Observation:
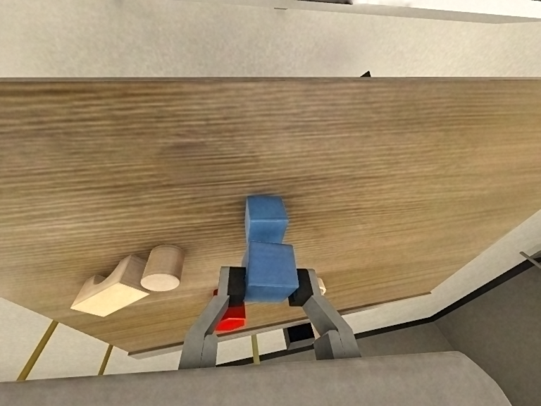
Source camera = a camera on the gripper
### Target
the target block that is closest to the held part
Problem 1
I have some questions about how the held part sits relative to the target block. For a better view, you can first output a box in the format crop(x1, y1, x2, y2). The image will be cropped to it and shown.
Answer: crop(210, 200, 330, 320)
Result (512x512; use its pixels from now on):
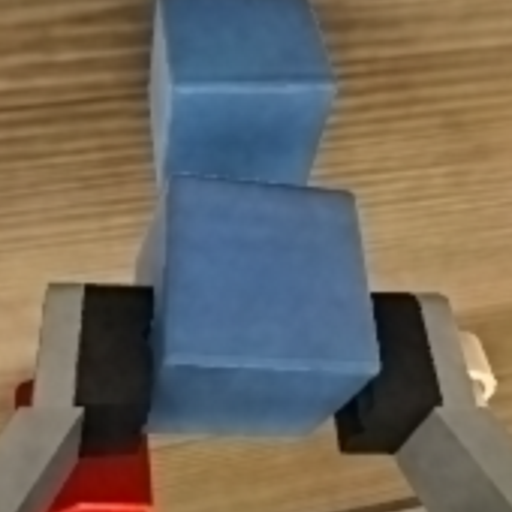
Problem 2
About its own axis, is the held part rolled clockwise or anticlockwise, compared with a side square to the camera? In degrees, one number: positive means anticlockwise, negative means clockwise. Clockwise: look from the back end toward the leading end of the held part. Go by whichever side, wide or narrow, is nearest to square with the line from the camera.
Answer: -18
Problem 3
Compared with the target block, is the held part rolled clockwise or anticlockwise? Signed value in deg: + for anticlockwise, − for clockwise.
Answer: -8
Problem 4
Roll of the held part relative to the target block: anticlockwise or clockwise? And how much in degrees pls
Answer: clockwise, 8 degrees
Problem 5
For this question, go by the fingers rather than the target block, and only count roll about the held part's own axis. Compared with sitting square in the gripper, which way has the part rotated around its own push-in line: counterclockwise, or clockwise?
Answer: It has rotated clockwise, by 5 degrees.
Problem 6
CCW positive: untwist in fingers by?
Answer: +5°
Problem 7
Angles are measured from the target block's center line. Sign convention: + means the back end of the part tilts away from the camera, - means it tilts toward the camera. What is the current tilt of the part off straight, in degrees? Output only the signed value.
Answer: +4
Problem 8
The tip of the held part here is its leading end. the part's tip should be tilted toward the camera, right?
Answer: no
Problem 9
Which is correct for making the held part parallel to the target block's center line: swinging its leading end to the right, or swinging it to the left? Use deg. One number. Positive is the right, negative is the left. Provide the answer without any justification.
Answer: -7
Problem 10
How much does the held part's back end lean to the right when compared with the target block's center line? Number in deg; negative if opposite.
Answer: -7
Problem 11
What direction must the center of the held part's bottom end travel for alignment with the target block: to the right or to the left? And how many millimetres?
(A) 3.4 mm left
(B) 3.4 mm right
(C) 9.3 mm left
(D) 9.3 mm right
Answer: B
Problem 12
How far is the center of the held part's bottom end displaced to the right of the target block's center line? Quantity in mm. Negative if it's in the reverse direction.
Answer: -3.4
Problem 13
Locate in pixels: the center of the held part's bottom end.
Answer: (240, 223)
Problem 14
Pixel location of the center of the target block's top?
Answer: (245, 146)
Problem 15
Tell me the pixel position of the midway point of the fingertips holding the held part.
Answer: (244, 298)
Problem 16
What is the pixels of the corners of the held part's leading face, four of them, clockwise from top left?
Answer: (170, 166), (357, 187), (298, 270), (133, 256)
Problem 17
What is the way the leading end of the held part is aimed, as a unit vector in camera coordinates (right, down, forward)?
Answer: [-0.06, -0.72, 0.69]
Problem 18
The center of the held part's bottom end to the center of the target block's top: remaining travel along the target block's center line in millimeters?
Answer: 15.2 mm
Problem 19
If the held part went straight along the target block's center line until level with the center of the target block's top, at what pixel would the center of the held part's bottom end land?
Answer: (226, 150)
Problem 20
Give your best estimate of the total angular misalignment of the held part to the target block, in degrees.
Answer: 8 degrees
